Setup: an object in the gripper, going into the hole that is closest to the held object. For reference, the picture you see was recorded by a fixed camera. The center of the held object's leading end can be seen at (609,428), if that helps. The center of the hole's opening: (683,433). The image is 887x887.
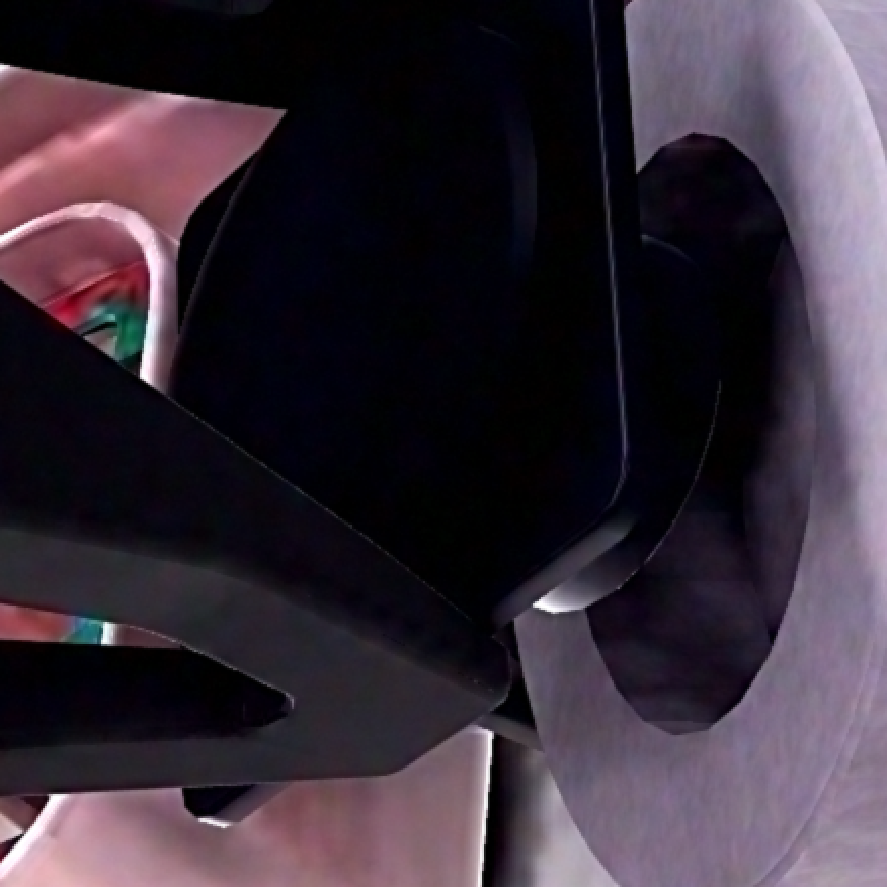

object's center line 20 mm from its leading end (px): (381,347)
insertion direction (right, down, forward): [0.92, 0.05, 0.40]
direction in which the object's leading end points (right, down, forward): [0.80, 0.30, 0.52]
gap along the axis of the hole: 6 mm
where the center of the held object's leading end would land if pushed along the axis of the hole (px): (682,430)
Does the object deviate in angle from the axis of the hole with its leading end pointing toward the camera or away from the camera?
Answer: away
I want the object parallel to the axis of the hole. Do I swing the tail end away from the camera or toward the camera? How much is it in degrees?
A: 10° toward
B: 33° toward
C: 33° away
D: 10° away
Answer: D
